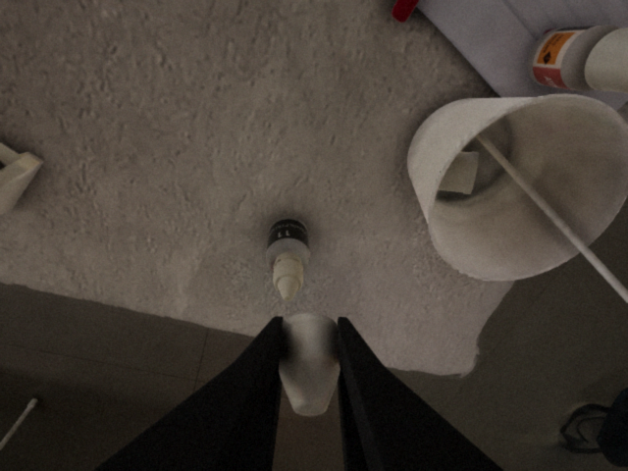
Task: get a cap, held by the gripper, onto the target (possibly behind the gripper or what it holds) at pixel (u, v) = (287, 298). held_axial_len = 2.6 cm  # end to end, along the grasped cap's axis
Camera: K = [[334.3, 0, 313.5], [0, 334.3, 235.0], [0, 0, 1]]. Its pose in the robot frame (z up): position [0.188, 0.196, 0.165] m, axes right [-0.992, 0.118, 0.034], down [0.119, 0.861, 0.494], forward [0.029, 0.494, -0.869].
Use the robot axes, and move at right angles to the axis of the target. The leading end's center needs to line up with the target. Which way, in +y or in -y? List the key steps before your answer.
Move right ≈ -7.9 mm, along [-0.99, 0.15, 0.00]
Move away from the camera ≈ 9.3 mm, along [0.15, 0.99, 0.00]
y: -7.9 × 0.15 + 9.3 × 0.99 = 8.0 mm
Answer: +y

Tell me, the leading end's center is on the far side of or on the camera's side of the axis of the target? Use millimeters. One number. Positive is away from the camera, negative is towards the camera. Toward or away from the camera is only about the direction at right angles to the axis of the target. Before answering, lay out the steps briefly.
Leading end at (308, 329), target at (287, 298)
Gap along the axis ≈ 26.2 mm
Pushed straight on, it lands at (307, 281)
Its miss has a component of 18.0 px towards the camera
Scale that way ≈ 1.94 px/mm
Offset = 18.0 / 1.94 = 9.3 mm
Answer: -9.3

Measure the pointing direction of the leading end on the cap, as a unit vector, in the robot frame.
[-0.03, -0.22, -0.98]

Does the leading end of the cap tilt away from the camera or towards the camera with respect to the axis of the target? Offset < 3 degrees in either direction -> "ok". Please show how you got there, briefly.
Leading end at (308, 329)
20 mm back along its center line: (309, 390)
If it were straight, that would be at (310, 381)
The difference has a component of 10.1 px away from the camera
At about 2.28 px/mm, that's 10.1 / 2.28 = 4.4 mm
Its tail end leans asin(4.4 / 20) = 13° that way, so its leading end points towards the camera
Answer: towards

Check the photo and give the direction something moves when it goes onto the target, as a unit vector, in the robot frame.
[0.00, 0.00, -1.00]

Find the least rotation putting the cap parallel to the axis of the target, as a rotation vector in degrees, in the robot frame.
[13, -2, 0]
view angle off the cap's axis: 58 degrees
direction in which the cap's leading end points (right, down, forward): [-0.03, -0.67, 0.74]
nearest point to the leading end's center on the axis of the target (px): (285, 348)
